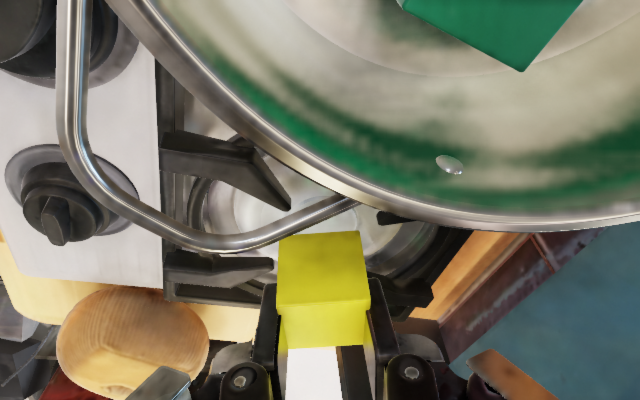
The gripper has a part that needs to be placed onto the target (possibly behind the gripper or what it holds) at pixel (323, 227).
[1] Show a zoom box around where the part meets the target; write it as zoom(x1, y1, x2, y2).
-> zoom(200, 150, 420, 370)
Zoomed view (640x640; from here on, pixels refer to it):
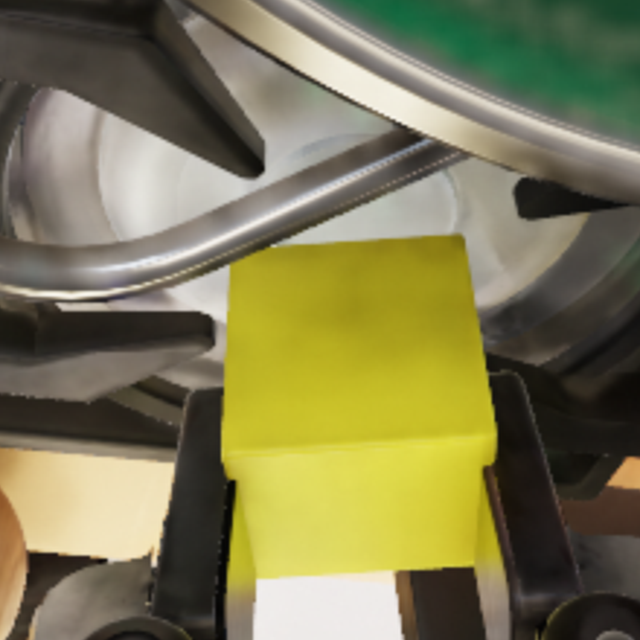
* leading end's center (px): (352, 311)
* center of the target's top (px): (358, 224)
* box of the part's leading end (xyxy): [229, 230, 464, 382]
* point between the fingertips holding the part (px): (360, 429)
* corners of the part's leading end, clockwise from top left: (229, 246), (464, 230), (459, 368), (254, 382)
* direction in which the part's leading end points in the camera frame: [-0.05, -0.69, 0.73]
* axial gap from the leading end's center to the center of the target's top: 22.2 mm
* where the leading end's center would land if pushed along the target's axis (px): (342, 193)
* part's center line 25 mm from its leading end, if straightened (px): (365, 480)

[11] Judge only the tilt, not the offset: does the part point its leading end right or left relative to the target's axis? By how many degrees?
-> right, 1°

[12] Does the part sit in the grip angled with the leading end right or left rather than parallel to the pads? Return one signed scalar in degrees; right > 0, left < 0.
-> 0

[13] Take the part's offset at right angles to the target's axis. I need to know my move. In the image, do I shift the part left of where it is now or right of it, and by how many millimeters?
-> Right of it, 1.9 mm

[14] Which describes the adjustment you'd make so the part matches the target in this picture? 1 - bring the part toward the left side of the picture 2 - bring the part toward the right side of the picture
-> 2

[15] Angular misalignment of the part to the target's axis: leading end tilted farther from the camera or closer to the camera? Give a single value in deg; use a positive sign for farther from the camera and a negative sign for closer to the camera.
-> -1

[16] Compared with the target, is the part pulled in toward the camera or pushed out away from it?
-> Pulled in
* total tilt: 1°
